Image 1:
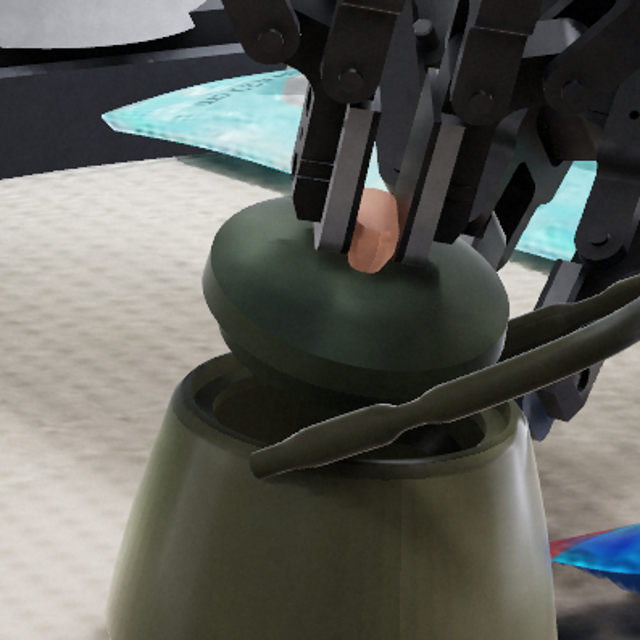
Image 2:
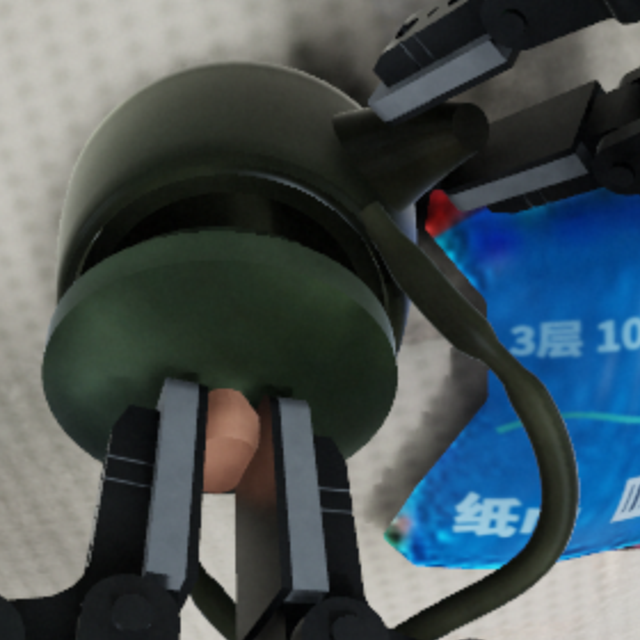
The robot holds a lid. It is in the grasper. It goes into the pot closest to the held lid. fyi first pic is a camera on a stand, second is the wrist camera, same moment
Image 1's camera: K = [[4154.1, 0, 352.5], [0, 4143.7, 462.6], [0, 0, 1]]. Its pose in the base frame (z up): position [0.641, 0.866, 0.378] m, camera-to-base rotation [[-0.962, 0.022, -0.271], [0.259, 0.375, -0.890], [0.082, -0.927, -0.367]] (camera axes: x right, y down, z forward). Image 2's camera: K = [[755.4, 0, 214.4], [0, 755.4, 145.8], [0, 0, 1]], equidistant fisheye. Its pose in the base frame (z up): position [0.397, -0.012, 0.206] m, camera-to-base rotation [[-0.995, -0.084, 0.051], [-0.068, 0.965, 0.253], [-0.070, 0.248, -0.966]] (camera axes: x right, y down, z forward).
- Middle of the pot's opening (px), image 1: (351, 399)
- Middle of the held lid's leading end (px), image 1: (345, 337)
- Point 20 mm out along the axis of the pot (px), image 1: (358, 312)
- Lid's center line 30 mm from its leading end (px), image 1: (376, 222)
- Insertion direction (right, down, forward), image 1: [-0.08, 0.93, 0.37]
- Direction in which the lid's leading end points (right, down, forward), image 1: [-0.21, 0.79, 0.57]
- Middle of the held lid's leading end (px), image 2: (220, 340)
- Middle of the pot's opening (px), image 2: (228, 328)
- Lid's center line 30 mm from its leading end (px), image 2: (218, 463)
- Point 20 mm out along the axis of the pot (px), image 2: (222, 377)
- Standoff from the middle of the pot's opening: 12.9 mm
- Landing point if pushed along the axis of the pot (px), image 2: (224, 311)
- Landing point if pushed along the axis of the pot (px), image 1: (341, 393)
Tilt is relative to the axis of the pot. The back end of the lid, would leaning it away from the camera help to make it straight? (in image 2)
No
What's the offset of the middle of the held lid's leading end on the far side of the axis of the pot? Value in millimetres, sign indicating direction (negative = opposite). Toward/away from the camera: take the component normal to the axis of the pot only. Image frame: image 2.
-4.1
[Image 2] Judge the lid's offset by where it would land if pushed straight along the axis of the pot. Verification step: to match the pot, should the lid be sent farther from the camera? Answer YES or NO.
YES
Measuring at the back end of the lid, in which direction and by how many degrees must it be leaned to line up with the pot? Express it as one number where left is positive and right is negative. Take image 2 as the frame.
+4.3°
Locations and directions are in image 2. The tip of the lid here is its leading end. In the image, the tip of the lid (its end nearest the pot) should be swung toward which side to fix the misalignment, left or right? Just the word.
right
